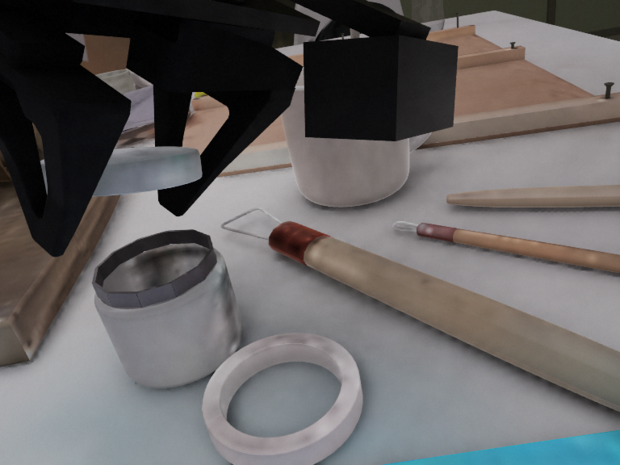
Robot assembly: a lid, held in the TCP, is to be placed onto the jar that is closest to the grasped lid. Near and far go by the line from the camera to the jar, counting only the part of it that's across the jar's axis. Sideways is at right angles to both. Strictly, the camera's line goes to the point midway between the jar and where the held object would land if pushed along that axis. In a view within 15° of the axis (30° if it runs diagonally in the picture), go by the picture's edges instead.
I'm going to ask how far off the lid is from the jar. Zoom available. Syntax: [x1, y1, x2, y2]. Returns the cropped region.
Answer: [40, 80, 330, 370]
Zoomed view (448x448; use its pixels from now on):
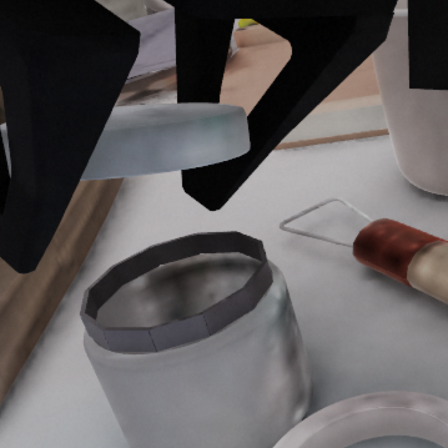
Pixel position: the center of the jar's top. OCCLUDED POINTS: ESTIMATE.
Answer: [175, 276]
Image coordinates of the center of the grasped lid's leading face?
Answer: [131, 157]
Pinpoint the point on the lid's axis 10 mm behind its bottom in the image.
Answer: [125, 118]
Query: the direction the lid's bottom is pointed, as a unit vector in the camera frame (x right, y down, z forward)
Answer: [0.05, 0.96, 0.27]
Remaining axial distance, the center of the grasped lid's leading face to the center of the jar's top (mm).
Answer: 39.3 mm
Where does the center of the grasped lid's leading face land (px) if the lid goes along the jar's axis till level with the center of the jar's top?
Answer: [178, 284]
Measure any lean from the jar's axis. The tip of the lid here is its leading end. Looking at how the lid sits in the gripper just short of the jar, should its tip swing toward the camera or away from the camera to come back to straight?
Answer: Its tip should swing 8° away from the camera.
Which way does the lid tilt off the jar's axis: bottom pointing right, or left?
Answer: left
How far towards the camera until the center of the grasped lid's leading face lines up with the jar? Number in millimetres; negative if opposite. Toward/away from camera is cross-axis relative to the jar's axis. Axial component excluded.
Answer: -6.0
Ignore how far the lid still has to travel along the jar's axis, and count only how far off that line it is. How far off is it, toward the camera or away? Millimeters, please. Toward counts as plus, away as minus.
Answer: +6.0 mm
